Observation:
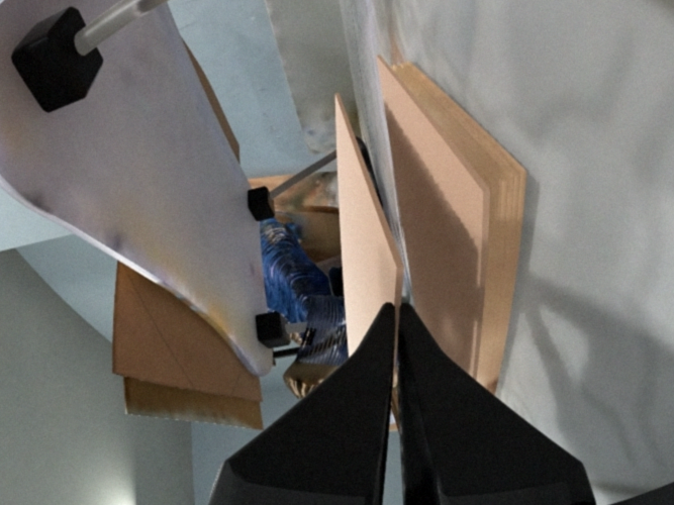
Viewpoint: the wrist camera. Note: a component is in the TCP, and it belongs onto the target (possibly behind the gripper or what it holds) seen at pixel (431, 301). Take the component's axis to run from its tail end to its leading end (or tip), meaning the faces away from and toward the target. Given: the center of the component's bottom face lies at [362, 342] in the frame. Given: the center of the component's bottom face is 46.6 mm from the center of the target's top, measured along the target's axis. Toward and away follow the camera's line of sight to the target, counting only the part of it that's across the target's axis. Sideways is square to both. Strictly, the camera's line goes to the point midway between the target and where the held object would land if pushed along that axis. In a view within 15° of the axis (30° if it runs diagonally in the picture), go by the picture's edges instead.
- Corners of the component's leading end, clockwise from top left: [338, 87], [404, 266], [382, 492], [351, 361]
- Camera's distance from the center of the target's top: 24.1 cm
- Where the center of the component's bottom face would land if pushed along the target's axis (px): [436, 322]

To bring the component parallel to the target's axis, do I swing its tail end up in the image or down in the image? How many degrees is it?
Down, 5.4°

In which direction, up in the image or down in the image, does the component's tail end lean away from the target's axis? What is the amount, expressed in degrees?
Up, 5.4°

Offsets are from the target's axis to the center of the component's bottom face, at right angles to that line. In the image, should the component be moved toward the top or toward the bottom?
Top

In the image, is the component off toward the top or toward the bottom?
Bottom

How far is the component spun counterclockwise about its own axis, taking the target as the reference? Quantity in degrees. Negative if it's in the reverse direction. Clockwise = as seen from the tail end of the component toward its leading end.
1.4

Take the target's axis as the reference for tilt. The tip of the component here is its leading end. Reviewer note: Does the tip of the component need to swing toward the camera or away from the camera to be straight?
The tip needs to swing 8.7° toward the camera.

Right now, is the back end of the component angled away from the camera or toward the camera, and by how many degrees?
Toward the camera, 8.7 degrees
